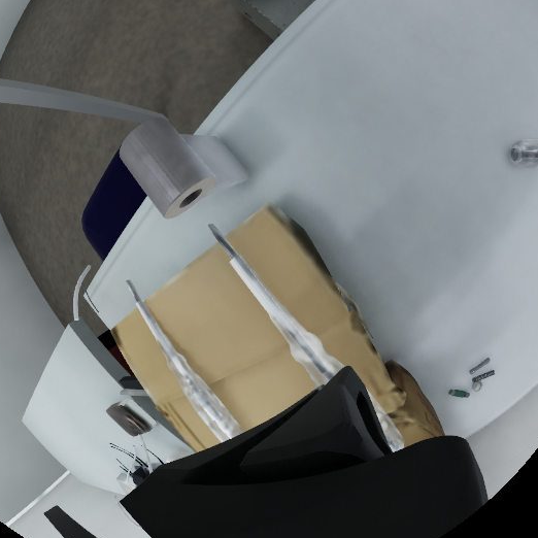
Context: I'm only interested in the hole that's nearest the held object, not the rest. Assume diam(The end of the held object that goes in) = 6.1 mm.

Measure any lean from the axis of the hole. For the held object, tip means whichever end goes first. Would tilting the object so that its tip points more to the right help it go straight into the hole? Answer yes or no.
no
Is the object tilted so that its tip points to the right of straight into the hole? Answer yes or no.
yes
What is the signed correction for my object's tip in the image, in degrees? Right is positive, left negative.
-2°
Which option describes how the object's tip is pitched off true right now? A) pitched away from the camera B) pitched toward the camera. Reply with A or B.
A
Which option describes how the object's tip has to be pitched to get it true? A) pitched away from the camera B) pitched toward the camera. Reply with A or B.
B
